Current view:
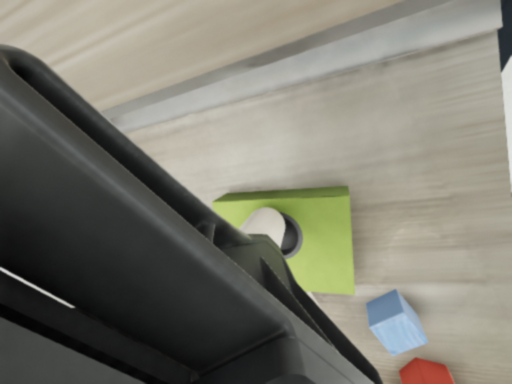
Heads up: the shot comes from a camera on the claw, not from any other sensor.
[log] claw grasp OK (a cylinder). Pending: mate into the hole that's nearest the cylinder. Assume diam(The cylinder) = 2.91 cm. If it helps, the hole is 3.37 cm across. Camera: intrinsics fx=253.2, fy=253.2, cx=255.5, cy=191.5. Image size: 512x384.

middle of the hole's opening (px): (276, 236)
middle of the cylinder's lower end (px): (266, 225)
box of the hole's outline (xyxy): [256, 215, 298, 255]
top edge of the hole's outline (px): (277, 215)
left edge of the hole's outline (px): (256, 233)
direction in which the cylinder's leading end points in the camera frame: [0.19, -0.16, 0.97]
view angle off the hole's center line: 27°
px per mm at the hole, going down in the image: 1.2
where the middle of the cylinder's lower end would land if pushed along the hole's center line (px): (267, 224)
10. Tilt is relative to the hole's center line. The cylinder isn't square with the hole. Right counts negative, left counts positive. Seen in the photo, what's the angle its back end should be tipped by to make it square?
7°
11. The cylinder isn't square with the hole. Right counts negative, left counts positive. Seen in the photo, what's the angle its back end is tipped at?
-7°
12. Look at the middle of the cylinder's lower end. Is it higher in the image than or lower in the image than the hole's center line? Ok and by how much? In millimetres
9.3 mm higher
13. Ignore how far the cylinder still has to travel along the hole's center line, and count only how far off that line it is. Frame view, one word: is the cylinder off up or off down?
up
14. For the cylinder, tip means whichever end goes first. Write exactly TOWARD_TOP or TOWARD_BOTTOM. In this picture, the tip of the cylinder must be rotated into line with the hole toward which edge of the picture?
TOWARD_TOP
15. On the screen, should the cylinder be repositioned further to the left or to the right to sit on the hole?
It should be repositioned further to the right.
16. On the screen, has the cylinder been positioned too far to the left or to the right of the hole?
It has been positioned too far to the left.
